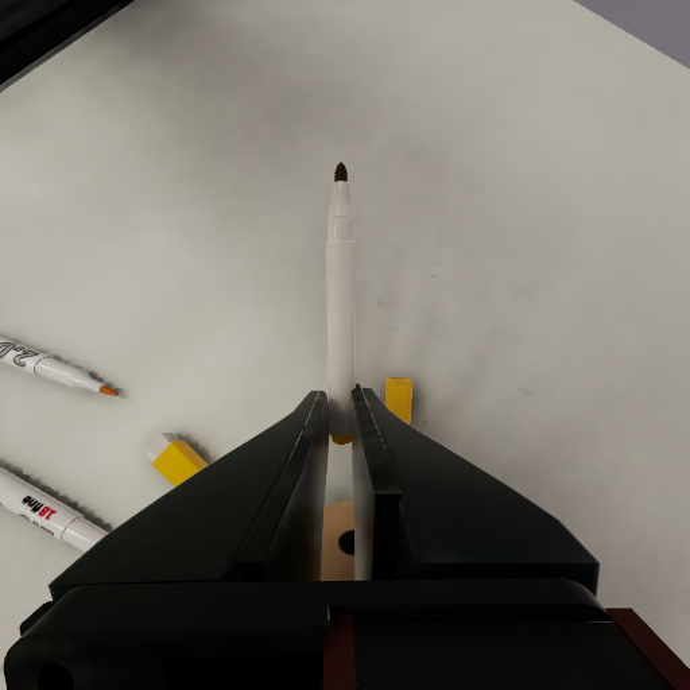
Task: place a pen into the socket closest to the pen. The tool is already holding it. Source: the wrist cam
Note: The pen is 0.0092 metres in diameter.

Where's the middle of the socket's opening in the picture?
(353, 542)
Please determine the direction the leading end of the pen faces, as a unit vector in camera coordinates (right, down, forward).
[0.00, 0.97, 0.26]
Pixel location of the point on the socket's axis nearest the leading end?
(352, 453)
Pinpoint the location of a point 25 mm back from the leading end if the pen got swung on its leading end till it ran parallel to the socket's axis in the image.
(340, 372)
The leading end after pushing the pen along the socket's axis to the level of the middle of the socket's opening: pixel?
(343, 524)
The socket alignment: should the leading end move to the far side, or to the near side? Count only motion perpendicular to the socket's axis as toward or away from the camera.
near side
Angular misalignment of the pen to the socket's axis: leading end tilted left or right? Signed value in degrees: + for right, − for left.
-1
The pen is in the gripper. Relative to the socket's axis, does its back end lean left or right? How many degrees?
1° right
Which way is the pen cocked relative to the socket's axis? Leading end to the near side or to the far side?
far side
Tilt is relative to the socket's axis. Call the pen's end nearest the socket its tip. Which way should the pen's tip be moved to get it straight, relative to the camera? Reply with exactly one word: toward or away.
toward
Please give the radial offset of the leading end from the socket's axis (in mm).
9.0
